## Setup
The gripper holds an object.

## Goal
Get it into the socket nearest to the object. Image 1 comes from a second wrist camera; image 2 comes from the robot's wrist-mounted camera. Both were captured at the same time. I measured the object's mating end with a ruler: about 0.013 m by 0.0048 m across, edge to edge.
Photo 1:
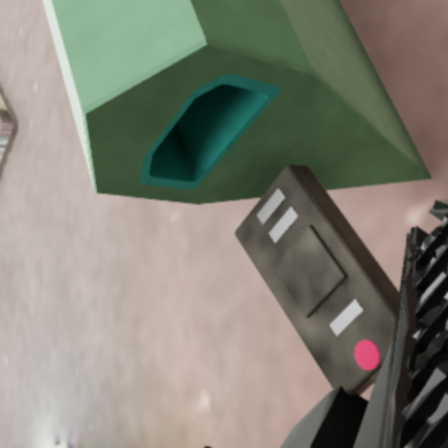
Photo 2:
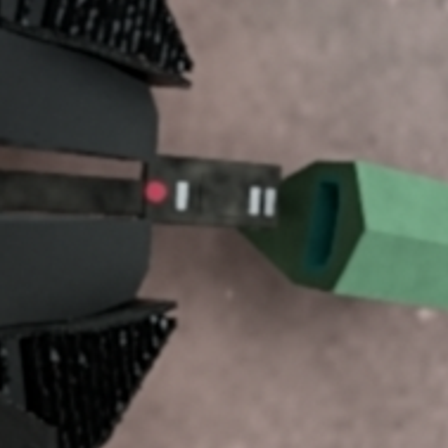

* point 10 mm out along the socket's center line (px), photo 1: (227, 206)
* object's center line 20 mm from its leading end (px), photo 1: (355, 326)

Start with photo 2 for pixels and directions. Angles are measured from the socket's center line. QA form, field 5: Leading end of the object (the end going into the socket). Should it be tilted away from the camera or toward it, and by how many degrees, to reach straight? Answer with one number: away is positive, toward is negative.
9°
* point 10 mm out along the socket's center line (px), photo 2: (278, 215)
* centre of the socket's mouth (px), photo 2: (323, 224)

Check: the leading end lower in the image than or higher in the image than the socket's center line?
higher

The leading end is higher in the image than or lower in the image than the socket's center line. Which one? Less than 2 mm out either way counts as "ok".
higher
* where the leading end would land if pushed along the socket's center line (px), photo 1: (257, 169)
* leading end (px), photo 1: (268, 198)

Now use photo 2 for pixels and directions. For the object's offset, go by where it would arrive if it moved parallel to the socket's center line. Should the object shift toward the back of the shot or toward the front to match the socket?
Toward the front

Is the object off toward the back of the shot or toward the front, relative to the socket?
Toward the back
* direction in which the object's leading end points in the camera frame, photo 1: [-0.52, -0.76, 0.39]

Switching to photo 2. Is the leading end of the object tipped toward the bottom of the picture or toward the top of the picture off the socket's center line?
up

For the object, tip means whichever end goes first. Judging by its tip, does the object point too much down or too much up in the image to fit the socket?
up
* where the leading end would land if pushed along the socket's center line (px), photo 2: (297, 201)

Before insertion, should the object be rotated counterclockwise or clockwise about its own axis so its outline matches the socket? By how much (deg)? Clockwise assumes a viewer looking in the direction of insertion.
counterclockwise, 2°

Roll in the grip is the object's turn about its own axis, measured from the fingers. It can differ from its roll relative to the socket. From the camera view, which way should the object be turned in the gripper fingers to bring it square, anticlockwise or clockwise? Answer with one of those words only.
anticlockwise

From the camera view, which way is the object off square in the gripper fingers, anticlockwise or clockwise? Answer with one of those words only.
clockwise
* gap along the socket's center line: 4.7 mm
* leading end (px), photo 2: (277, 197)
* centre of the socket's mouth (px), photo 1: (201, 135)
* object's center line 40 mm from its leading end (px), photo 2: (60, 181)
